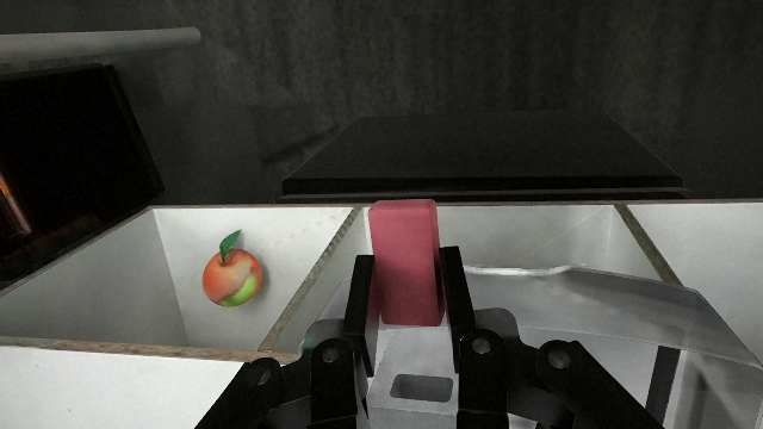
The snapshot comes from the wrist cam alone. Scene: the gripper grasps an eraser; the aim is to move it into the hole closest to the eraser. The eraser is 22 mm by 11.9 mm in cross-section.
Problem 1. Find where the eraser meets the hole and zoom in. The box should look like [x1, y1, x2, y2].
[270, 119, 580, 429]
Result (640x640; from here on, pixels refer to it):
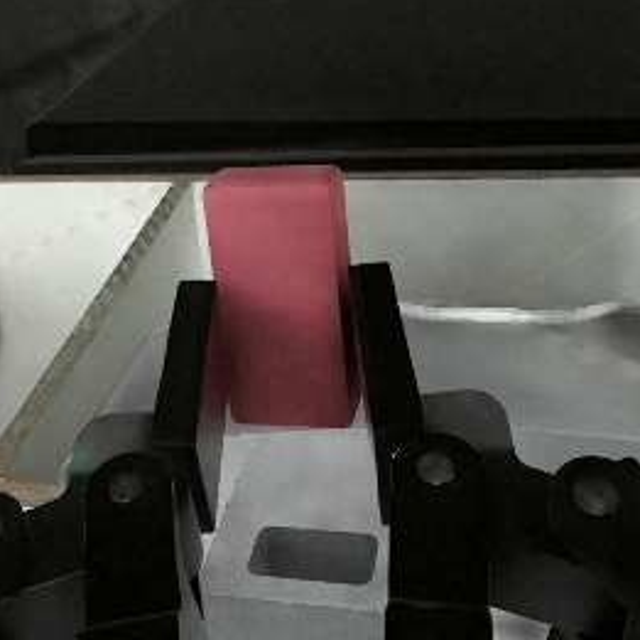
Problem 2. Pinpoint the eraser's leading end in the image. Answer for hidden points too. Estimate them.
(297, 413)
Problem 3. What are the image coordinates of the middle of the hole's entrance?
(313, 554)
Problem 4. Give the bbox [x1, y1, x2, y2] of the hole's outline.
[244, 525, 380, 586]
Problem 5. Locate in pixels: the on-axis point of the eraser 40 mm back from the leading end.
(273, 196)
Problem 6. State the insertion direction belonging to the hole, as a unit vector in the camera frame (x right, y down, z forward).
[0.11, 0.93, 0.36]
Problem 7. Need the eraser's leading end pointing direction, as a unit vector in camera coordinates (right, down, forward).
[0.12, 0.95, 0.29]
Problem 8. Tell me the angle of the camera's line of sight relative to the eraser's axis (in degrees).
60.9°
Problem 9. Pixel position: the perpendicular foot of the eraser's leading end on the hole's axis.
(296, 393)
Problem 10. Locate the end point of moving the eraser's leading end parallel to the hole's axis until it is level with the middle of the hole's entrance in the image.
(314, 578)
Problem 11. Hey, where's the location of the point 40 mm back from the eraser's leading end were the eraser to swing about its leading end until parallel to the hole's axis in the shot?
(275, 202)
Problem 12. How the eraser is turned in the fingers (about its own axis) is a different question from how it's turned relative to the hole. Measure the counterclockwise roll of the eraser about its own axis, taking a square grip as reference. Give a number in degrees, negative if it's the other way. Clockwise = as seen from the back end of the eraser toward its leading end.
-12.1
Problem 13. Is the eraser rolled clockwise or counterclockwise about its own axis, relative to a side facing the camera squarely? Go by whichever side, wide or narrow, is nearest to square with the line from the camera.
Clockwise
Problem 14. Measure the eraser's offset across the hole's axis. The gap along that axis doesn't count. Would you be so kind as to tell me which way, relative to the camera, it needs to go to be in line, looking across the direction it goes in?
Away from the camera
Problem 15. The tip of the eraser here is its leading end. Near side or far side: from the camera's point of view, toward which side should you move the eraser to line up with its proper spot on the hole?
Far side
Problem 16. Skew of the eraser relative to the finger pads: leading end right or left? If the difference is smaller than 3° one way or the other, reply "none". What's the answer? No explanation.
none
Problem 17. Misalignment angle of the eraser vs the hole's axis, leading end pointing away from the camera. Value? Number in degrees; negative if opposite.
-4.1
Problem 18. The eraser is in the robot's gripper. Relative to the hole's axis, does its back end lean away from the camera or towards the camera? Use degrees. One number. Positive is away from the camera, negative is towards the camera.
4.1
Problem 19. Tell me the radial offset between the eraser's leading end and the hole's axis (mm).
7 mm
